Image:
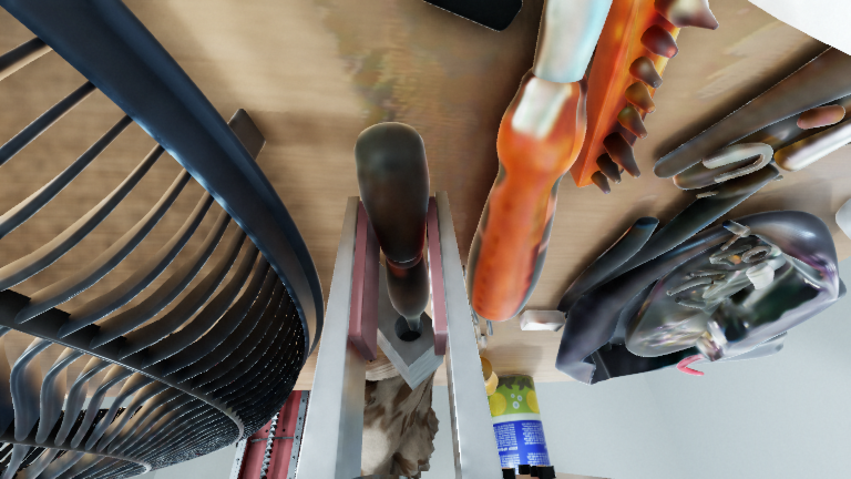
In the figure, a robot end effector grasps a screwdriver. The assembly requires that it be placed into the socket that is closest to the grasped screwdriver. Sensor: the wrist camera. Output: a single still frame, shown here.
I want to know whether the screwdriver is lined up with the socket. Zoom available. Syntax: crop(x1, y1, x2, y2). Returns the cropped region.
crop(350, 250, 470, 370)
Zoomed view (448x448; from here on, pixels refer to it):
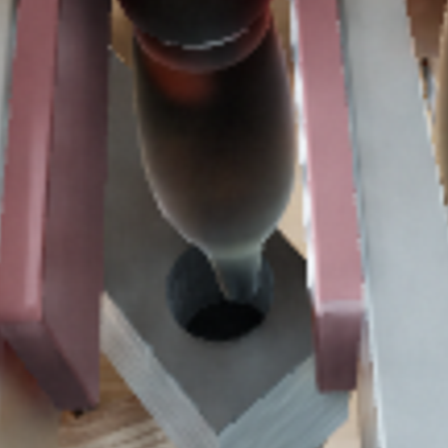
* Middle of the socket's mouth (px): (220,288)
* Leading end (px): (240,289)
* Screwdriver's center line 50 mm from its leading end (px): (209,62)
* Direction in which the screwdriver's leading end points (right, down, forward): [0.03, 0.66, 0.75]
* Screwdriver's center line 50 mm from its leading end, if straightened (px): (218,87)
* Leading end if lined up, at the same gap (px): (220,288)
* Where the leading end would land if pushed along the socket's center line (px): (240,289)
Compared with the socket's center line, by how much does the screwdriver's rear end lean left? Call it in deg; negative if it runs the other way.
1
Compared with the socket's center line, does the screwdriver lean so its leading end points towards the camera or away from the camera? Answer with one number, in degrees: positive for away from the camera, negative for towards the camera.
-4
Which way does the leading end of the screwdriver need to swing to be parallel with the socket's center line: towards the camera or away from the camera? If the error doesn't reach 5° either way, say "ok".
ok
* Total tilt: 4°
